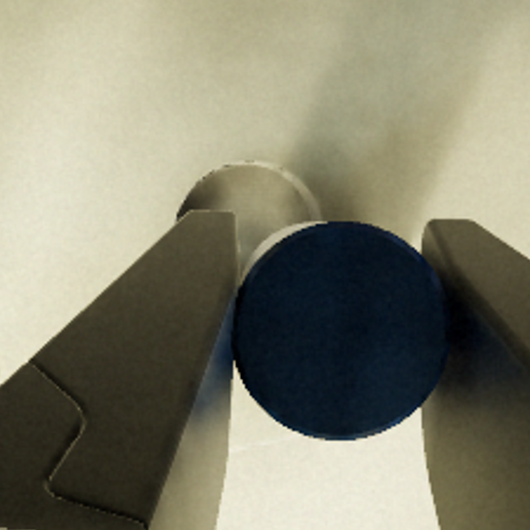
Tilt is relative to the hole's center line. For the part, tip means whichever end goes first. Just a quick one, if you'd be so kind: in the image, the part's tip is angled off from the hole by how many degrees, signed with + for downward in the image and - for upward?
+2°

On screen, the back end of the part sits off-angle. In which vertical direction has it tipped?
Up

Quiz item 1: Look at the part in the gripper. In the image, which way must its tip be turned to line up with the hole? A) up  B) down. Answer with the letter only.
A

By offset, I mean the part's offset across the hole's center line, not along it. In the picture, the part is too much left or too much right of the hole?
Too much right

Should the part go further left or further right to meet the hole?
left

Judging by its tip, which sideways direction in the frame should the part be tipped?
Left

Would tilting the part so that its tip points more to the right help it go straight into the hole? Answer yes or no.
no

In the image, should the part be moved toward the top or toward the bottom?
Top

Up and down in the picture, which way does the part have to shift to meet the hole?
Up
